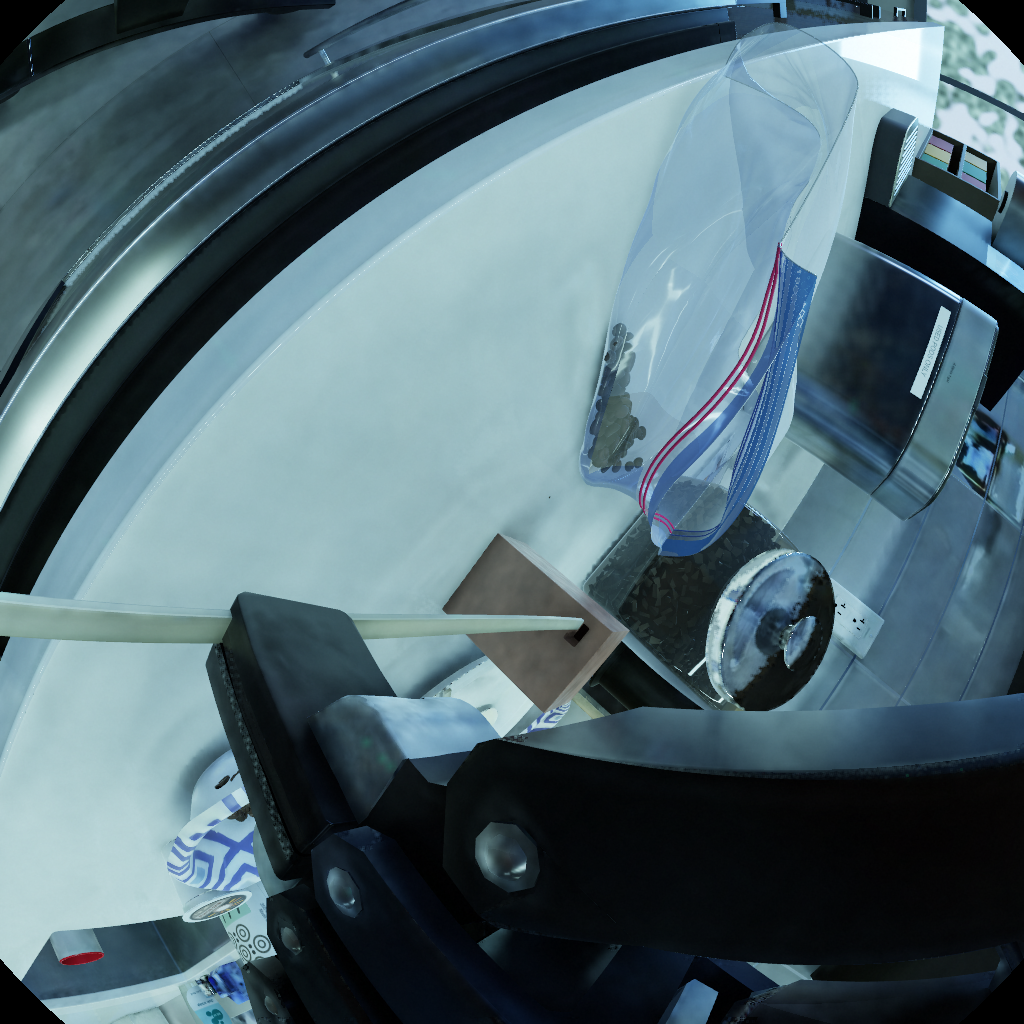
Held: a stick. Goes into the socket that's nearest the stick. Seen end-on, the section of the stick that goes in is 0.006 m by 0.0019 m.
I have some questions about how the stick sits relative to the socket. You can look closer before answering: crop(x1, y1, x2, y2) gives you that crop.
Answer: crop(530, 580, 630, 680)
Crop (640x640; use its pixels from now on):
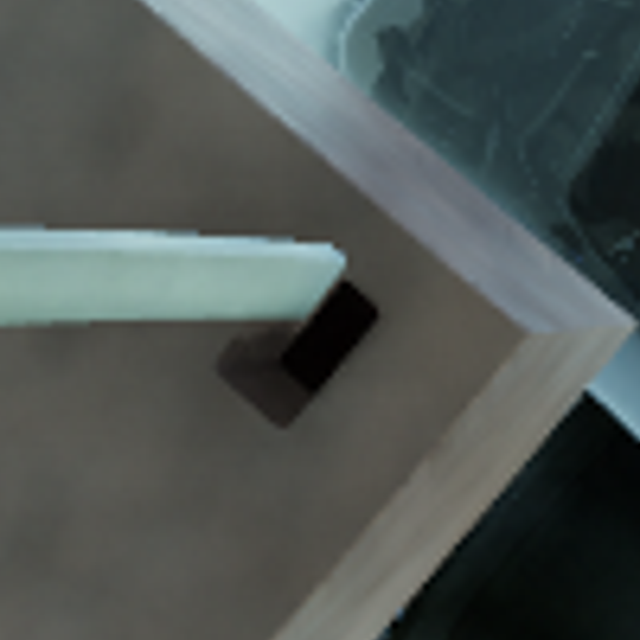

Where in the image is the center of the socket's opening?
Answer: (295, 340)

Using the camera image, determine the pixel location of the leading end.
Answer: (317, 280)

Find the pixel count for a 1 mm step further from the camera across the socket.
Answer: 13.2

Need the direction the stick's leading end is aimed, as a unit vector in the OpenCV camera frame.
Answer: [0.44, 0.19, 0.88]

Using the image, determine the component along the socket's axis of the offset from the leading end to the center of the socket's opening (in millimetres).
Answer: 4.1 mm

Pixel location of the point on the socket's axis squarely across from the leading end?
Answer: (277, 341)

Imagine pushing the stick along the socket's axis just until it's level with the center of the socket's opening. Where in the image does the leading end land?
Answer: (335, 280)

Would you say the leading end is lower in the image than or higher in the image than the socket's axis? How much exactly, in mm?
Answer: higher, 4.2 mm

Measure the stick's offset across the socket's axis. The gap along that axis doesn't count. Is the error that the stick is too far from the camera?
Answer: No

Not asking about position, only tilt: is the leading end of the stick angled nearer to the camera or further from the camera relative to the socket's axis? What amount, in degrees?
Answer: 0°

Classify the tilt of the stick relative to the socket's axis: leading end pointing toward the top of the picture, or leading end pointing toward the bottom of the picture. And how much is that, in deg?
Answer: up, 2°

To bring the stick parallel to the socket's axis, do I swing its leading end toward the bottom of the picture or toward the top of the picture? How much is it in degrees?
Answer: down, 2°
